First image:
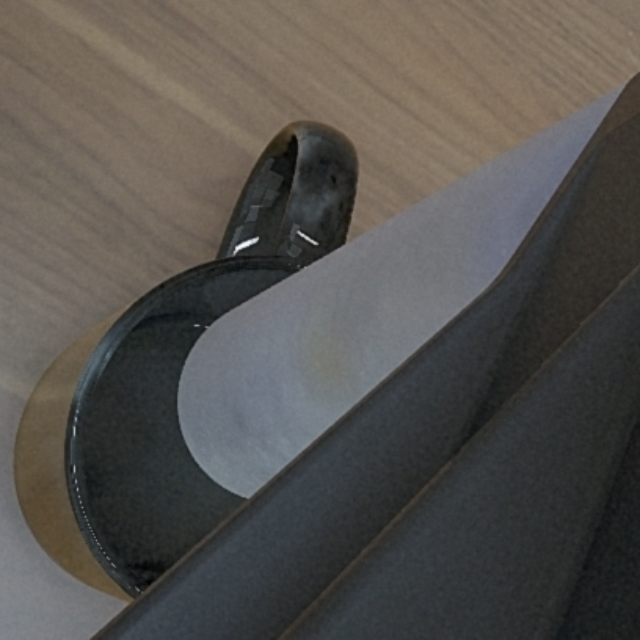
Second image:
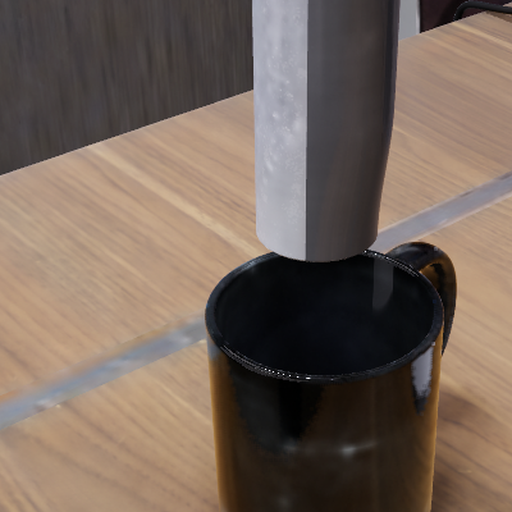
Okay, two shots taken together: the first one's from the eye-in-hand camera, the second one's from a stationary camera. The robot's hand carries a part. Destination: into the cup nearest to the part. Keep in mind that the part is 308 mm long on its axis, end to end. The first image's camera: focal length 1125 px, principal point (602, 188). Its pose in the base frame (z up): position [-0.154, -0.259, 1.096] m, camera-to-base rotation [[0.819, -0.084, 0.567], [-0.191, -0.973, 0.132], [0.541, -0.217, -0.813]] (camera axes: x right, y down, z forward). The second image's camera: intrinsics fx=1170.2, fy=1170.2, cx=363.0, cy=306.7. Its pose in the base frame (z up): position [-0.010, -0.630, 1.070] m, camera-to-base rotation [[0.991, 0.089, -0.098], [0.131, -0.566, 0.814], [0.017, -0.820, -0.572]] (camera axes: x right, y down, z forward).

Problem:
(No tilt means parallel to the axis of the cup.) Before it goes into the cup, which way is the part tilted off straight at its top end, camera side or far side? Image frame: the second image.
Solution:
Far side
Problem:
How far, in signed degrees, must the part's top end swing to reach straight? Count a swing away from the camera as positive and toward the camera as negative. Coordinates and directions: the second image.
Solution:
-2°
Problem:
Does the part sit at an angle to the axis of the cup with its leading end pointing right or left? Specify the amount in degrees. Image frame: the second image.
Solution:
1 degree left
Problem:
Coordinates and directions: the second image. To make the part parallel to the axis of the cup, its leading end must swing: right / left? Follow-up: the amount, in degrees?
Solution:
1 degree right
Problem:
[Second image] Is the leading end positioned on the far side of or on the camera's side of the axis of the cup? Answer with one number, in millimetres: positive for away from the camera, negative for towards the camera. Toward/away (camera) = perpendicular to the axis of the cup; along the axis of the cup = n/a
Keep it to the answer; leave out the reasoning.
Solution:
9
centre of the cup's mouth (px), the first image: (269, 436)
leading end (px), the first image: (281, 398)
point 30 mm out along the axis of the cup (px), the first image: (309, 431)
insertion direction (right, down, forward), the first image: [-0.54, 0.22, 0.81]
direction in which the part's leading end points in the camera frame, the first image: [-0.55, 0.25, 0.80]
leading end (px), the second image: (317, 232)
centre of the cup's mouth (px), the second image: (324, 306)
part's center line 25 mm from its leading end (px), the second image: (318, 173)
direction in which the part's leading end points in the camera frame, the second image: [-0.04, 0.84, 0.55]
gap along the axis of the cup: 27 mm
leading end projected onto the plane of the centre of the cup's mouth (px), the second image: (317, 292)
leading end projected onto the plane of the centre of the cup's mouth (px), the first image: (247, 405)
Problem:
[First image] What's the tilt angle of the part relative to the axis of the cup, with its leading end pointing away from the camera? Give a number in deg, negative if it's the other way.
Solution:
-1
